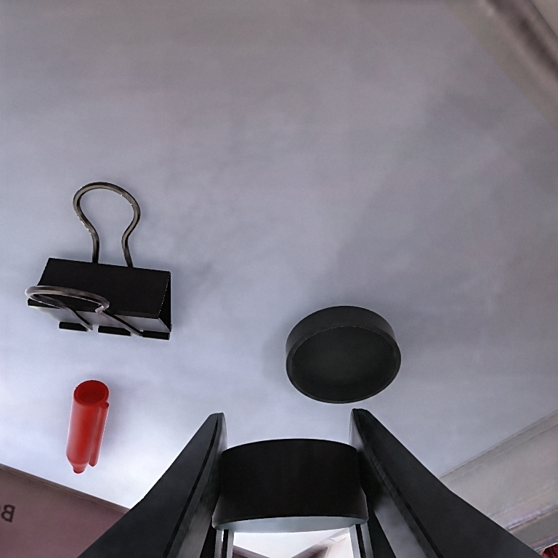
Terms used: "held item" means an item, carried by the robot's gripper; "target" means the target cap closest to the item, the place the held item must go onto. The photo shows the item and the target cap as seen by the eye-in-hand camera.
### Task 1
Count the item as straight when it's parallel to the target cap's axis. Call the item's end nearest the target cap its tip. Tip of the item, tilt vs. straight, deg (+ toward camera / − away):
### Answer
20°
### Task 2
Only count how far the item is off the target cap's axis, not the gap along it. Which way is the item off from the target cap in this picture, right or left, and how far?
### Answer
Left, 15.5 mm
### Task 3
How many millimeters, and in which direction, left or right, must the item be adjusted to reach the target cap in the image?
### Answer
15.5 mm, right
